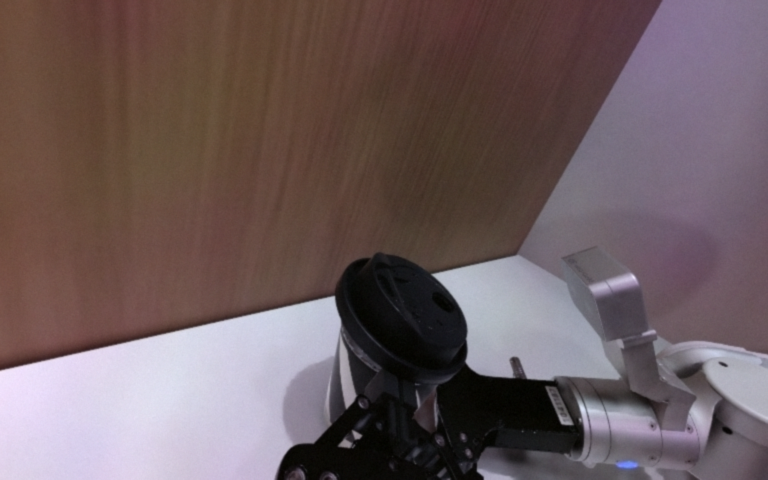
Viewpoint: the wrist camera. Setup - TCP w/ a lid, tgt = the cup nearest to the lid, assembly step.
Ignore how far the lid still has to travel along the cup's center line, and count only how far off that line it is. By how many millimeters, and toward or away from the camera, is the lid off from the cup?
23 mm toward the camera.
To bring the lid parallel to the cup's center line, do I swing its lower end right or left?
Right
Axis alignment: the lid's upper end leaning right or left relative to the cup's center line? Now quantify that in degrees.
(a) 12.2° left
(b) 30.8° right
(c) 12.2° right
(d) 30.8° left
c
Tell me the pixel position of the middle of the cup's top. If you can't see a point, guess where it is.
(399, 330)
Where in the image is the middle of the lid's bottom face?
(399, 316)
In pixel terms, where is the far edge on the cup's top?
(412, 302)
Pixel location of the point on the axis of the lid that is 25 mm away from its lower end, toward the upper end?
(422, 288)
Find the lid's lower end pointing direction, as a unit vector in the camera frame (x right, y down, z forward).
[-0.51, 0.76, 0.40]
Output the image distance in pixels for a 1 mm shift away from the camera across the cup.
0.8
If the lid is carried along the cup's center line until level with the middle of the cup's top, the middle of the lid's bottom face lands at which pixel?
(385, 347)
